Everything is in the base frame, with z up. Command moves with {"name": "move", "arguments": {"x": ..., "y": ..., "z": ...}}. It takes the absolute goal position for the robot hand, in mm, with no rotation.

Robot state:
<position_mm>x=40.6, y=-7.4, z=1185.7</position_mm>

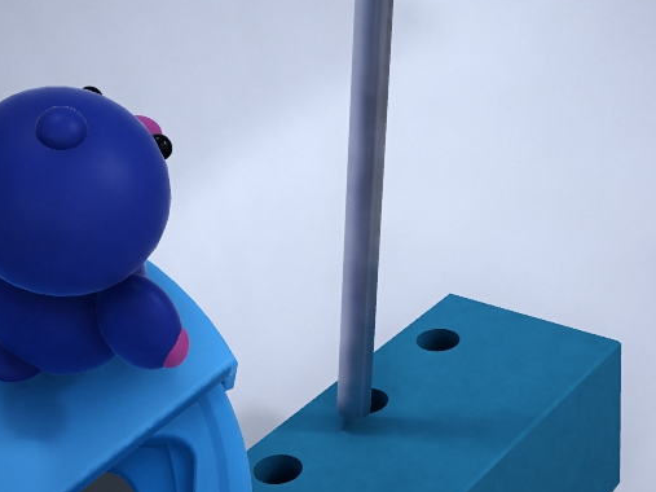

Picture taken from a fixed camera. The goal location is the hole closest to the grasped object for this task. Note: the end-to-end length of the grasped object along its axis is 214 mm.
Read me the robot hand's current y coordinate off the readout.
-7.4 mm
